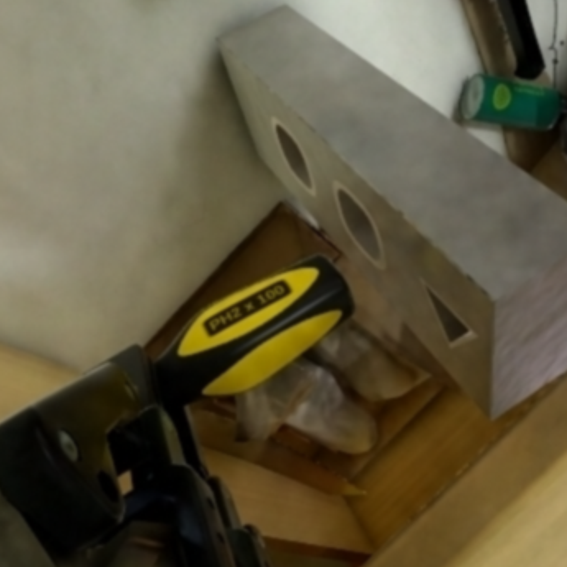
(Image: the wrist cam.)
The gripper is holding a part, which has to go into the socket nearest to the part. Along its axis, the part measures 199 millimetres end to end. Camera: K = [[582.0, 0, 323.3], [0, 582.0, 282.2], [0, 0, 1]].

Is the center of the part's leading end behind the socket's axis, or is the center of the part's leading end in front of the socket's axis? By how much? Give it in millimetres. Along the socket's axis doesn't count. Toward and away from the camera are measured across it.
9 mm in front
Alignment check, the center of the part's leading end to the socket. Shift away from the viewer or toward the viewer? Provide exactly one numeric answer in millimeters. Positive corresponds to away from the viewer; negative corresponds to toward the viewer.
9
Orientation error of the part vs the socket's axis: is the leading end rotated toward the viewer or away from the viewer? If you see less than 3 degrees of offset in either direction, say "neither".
neither
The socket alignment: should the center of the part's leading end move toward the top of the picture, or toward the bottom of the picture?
up
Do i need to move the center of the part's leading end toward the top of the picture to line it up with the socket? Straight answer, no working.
yes
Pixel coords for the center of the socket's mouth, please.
(358, 225)
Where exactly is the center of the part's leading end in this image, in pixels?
(342, 280)
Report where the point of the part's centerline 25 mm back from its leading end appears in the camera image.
(279, 317)
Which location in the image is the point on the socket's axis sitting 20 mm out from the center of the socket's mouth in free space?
(311, 252)
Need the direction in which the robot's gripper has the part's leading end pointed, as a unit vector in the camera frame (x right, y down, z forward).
[0.85, -0.50, 0.16]
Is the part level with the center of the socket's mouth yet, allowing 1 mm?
no
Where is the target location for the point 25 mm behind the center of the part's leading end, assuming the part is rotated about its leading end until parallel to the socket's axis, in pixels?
(279, 317)
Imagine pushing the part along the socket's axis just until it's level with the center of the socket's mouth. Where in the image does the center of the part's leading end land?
(384, 255)
